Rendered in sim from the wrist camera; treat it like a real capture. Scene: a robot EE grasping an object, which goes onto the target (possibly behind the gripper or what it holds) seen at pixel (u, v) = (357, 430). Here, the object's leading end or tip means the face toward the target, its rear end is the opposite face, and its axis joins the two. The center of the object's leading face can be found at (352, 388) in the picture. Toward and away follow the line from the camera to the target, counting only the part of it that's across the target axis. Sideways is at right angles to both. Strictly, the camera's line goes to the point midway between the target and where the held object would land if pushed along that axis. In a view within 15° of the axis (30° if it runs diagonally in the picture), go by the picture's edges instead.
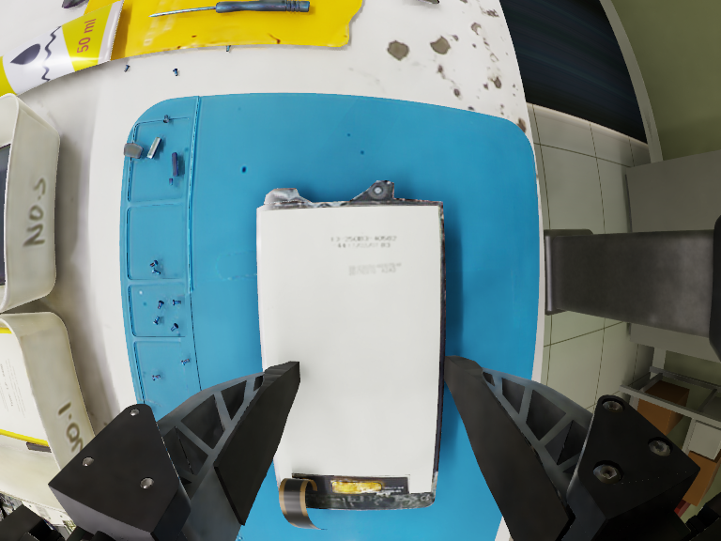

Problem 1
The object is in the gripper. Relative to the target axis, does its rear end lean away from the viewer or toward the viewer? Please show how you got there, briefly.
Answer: Leading end at (352, 388)
10 mm back along its center line: (351, 398)
If it were straight, that would be at (358, 399)
The difference has a component of 2.7 px toward the viewer
At about 2.44 px/mm, that's 2.7 / 2.44 = 1.1 mm
Its rear end leans asin(1.1 / 10) = 6° that way, so its leading end points away from the viewer
Answer: Toward
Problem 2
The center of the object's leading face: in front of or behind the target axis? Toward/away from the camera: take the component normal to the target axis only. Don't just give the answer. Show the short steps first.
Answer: Leading end at (352, 388), target at (357, 430)
Gap along the axis ≈ 15.6 mm
Pushed straight on, it lands at (345, 374)
Its miss has a component of 55.9 px toward the viewer
Scale that way ≈ 1.95 px/mm
Offset = 55.9 / 1.95 = 28.7 mm
Answer: In front
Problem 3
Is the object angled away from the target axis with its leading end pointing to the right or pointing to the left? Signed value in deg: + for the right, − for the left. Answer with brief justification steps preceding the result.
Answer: Leading end at (352, 388)
10 mm back along its center line: (351, 398)
If it were straight, that would be at (358, 399)
The difference has a component of 6.3 px to the left
At about 2.8 px/mm, that's 6.3 / 2.8 = 2.2 mm
Its rear end leans asin(2.2 / 10) = 13° that way, so its leading end points to the right
Answer: 13
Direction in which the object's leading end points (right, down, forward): [0.03, -0.02, 1.00]
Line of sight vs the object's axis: 22 degrees
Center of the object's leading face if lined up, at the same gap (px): (365, 448)
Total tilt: 15 degrees
